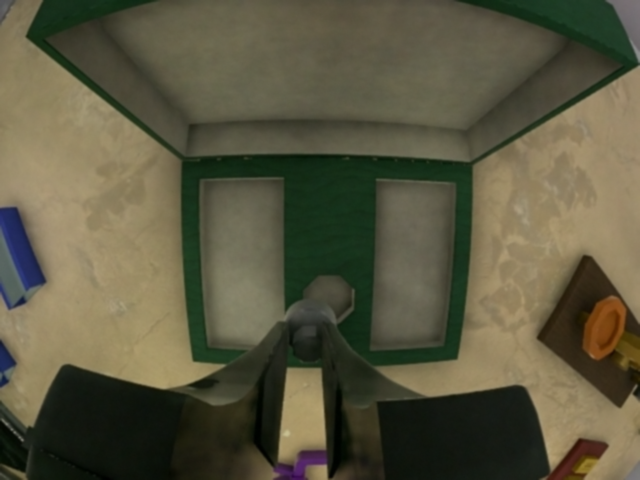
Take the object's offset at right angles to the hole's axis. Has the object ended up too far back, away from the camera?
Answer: Yes
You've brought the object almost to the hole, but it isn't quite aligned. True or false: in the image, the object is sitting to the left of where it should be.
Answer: True
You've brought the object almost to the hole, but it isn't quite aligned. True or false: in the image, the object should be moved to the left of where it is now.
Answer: False
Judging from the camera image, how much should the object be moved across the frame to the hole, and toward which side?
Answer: 10.9 mm toward the right
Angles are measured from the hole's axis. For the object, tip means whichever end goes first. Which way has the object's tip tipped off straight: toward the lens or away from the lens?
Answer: Toward the lens, by 7°.
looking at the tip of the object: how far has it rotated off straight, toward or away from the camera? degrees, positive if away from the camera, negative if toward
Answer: -7°
